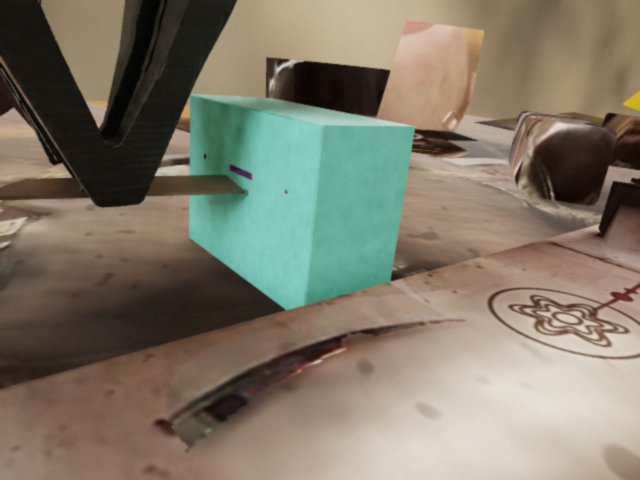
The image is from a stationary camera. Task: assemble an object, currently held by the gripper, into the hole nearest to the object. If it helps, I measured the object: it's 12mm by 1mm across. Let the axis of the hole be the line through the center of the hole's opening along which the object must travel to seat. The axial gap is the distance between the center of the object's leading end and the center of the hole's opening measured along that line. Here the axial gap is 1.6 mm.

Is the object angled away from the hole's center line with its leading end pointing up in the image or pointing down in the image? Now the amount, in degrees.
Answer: Down, 2 deg

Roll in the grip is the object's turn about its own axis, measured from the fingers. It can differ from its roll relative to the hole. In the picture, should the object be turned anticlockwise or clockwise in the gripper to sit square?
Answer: anticlockwise

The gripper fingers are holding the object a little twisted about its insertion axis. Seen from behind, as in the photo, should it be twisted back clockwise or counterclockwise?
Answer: Counterclockwise

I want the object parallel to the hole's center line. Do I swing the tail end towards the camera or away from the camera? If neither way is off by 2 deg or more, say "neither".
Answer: neither

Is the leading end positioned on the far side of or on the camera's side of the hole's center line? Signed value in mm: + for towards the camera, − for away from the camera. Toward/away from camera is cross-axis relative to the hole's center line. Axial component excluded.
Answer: -1.4

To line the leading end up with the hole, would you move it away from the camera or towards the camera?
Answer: Towards

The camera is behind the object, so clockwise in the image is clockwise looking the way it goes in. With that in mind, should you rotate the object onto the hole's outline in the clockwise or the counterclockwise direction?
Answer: Rotate it in the counterclockwise direction.

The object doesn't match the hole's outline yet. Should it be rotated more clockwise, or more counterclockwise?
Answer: It should be rotated more counterclockwise.

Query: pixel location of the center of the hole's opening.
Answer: (240, 172)

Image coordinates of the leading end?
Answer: (234, 183)

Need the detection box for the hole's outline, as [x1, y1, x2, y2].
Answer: [230, 164, 251, 180]

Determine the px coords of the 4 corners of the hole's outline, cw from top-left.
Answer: (230, 164), (251, 173), (251, 180), (230, 170)

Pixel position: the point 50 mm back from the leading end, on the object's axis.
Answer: (46, 189)

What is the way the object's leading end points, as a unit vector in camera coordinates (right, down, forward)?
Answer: [0.77, -0.10, 0.63]

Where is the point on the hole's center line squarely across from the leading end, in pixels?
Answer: (236, 172)

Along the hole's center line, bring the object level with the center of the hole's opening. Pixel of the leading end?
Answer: (239, 183)

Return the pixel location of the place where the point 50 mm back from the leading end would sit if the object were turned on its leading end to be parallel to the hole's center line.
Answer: (46, 197)
